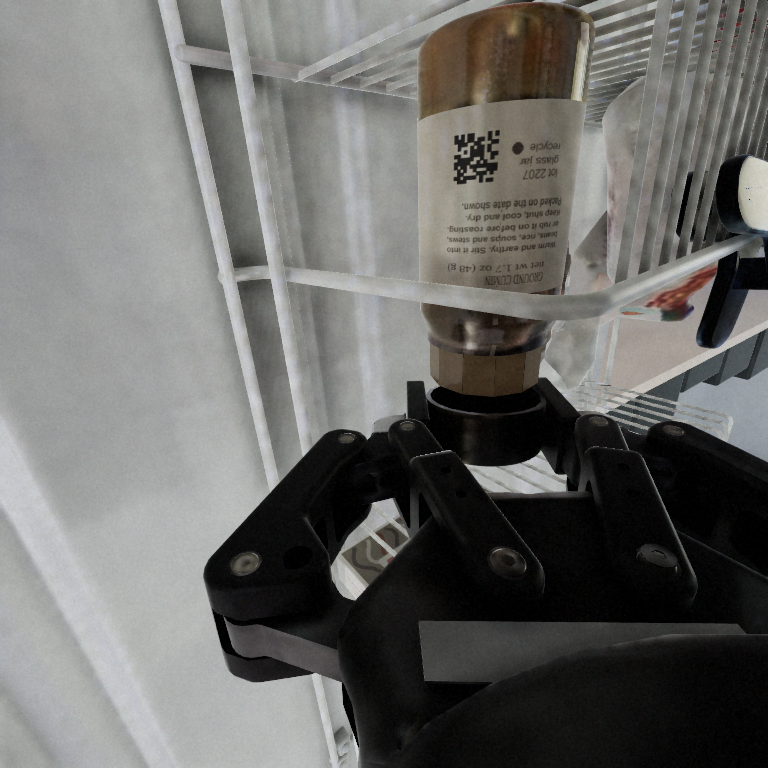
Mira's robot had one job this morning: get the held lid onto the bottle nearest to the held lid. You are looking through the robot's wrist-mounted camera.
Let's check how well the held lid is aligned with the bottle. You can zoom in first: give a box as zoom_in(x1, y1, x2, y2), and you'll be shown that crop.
zoom_in(360, 300, 580, 520)
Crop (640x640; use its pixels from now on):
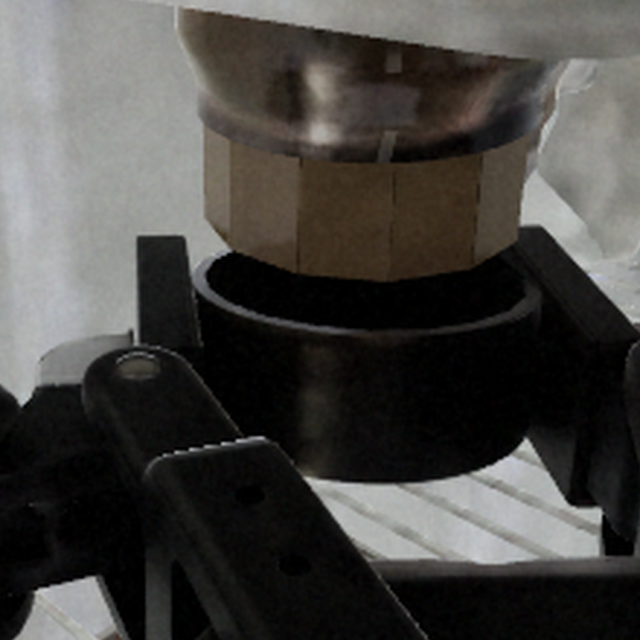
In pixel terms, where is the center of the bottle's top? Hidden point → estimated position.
x=359, y=214
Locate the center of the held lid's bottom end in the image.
x=360, y=277
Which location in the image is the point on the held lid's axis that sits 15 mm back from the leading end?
x=356, y=384
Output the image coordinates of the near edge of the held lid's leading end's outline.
x=358, y=336
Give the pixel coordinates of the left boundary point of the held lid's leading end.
x=189, y=269
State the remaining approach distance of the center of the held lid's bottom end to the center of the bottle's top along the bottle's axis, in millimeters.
8.8 mm
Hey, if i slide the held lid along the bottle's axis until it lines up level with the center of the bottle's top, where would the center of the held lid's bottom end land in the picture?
x=363, y=214
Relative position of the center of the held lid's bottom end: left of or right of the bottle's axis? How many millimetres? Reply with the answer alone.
Right, 0.5 mm
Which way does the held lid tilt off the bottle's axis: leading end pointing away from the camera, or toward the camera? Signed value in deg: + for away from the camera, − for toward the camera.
+9
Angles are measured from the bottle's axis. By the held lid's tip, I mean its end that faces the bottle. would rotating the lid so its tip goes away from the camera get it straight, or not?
no
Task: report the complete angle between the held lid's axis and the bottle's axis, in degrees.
9°
